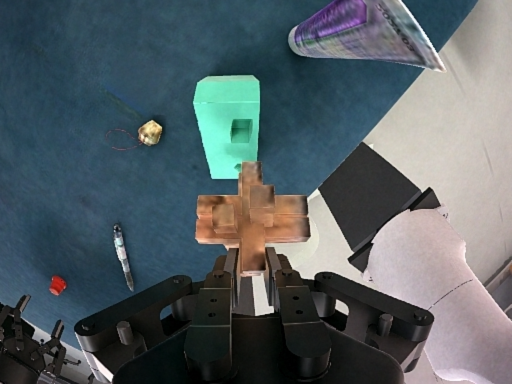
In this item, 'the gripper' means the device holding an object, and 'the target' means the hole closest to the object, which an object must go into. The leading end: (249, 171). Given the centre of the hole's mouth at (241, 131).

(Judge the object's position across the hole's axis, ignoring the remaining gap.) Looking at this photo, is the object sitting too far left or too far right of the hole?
It's sitting too far right.
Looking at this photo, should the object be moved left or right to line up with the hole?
It should be moved left.
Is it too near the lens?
No
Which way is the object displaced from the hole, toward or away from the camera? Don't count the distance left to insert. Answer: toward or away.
away
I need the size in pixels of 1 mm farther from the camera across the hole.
0.8
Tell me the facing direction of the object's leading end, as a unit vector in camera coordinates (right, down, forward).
[-0.02, -0.90, 0.44]
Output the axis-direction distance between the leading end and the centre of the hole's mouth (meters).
0.029 m
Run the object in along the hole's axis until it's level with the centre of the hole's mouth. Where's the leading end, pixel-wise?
(249, 139)
